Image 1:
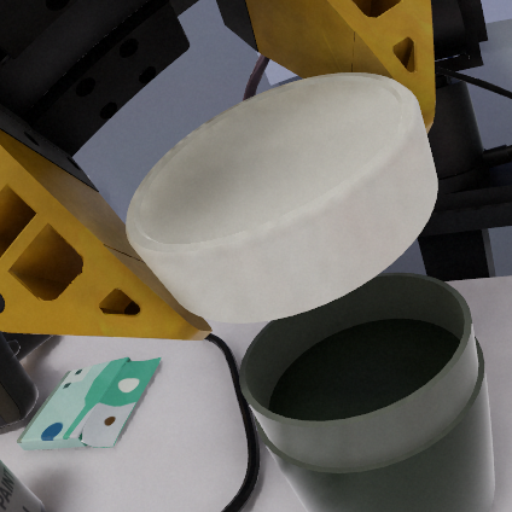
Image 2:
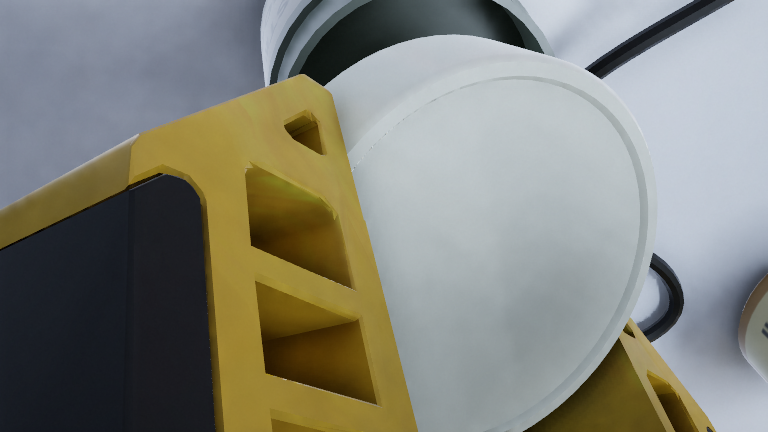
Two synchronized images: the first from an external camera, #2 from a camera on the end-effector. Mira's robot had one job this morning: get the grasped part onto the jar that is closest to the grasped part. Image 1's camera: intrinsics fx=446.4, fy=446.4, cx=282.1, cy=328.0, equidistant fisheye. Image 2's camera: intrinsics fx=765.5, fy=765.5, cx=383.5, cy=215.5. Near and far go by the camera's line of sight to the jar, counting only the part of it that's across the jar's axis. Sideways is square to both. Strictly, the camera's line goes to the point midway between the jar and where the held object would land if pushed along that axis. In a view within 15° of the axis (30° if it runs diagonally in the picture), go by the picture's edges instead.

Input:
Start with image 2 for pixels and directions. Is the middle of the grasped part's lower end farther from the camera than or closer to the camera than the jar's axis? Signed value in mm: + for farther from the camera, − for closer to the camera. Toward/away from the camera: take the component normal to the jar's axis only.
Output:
2.5
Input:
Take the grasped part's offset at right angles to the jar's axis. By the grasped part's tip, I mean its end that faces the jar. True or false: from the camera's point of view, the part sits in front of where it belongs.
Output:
False
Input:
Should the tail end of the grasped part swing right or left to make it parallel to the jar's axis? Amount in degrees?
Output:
Left, 16.8 deg
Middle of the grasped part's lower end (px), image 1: (292, 208)
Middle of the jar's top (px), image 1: (350, 335)
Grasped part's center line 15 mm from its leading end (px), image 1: (258, 142)
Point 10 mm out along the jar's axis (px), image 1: (335, 294)
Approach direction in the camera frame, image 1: [0.36, 0.79, 0.49]
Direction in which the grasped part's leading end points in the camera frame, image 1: [0.39, 0.60, 0.70]
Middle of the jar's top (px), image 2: (424, 125)
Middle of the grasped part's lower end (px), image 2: (432, 232)
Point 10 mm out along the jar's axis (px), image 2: (438, 149)
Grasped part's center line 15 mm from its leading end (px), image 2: (491, 277)
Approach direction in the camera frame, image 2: [-0.17, -0.47, 0.86]
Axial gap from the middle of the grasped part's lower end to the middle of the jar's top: 26.6 mm
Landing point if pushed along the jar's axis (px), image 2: (397, 155)
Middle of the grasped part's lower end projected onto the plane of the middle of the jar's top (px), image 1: (336, 322)
